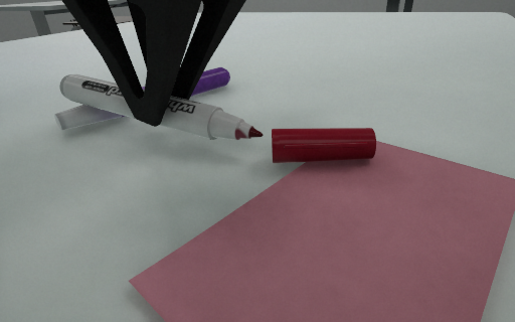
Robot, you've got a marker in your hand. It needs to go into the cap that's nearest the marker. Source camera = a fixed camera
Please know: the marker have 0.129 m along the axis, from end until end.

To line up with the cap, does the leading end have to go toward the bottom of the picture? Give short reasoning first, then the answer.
Leading end at [263, 135], cap at [272, 146]
Gap along the axis ≈ 3.9 mm
Pushed straight in, it lands at [271, 135]
Its miss has a component of 10.9 px toward the top of the picture
Scale that way ≈ 2.21 px/mm
Offset = 10.9 / 2.21 = 4.9 mm
Answer: yes
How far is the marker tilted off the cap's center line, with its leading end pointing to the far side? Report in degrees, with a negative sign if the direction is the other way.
-19
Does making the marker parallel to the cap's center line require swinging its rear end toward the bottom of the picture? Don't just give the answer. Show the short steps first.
Leading end at [263, 135]
50 mm back along its center line: [175, 113]
If it were straight, that would be at [156, 138]
The difference has a component of 26.7 px toward the top of the picture
At about 2.04 px/mm, that's 26.7 / 2.04 = 13.1 mm
Its rear end leans asin(13.1 / 50) = 15° that way, so its leading end points toward the bottom of the picture
Answer: yes
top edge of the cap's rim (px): [271, 130]
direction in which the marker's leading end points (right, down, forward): [0.90, 0.26, -0.35]
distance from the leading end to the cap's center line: 5.9 mm
